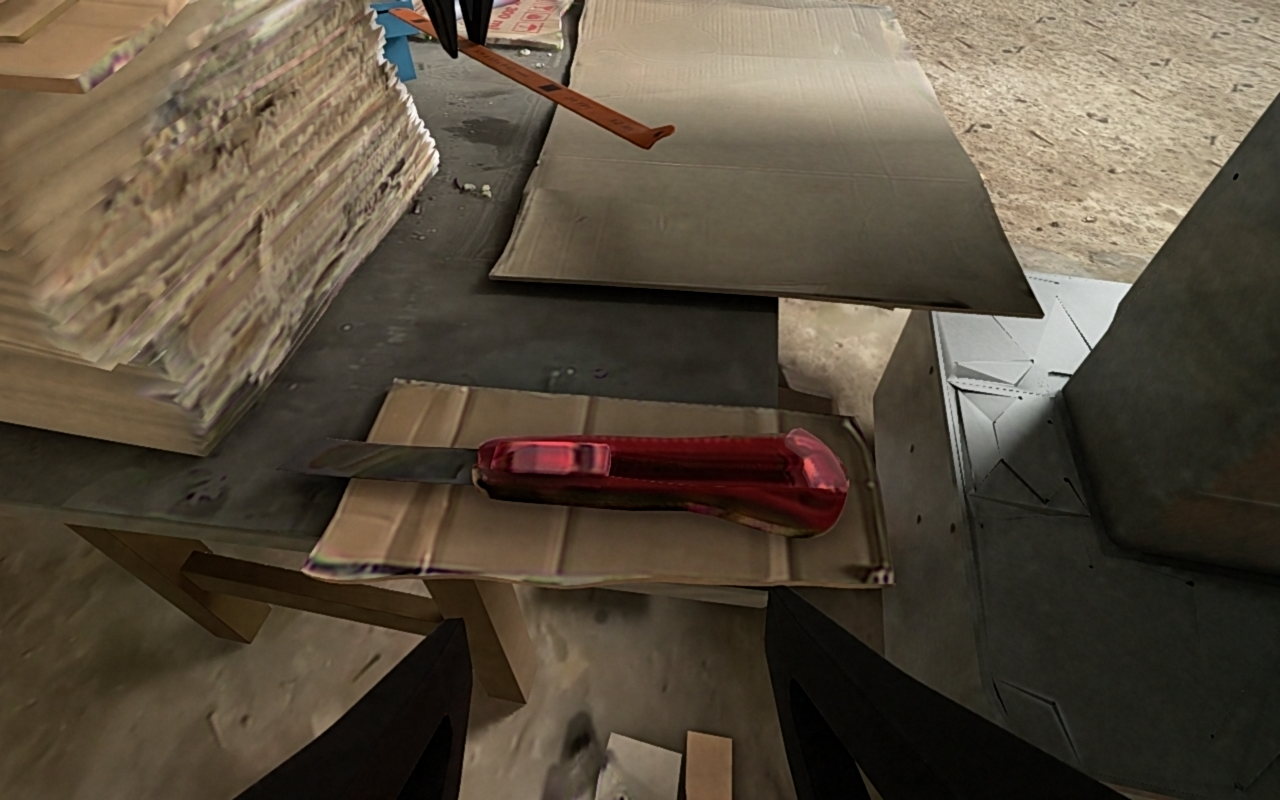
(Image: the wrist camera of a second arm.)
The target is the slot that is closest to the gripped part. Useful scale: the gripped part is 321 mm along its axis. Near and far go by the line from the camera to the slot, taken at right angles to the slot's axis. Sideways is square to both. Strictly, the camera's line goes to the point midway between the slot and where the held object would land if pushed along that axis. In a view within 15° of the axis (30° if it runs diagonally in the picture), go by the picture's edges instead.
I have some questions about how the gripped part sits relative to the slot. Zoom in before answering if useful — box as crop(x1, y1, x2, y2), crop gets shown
crop(330, 0, 430, 100)
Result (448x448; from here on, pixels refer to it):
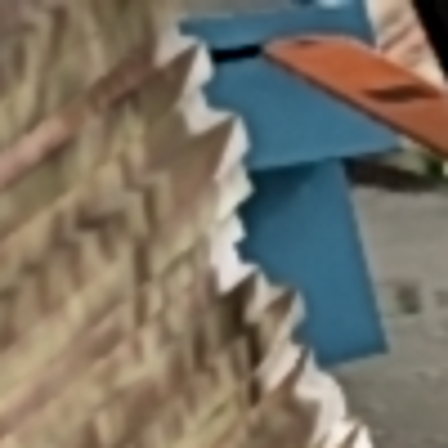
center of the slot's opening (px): [248, 52]
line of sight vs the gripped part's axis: 17 degrees
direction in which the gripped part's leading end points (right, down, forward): [-0.55, -0.55, 0.63]
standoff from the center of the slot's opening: 18.3 mm
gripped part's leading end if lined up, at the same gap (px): [282, 47]
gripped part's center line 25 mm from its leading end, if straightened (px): [347, 34]
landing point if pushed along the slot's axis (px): [262, 46]
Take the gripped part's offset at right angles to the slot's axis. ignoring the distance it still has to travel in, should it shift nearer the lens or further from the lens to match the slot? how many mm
nearer the lens, 2.4 mm
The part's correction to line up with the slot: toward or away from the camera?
Toward
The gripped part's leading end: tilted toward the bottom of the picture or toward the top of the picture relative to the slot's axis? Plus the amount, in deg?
up, 9 degrees
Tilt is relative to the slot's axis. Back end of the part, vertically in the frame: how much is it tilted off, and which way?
9°, down
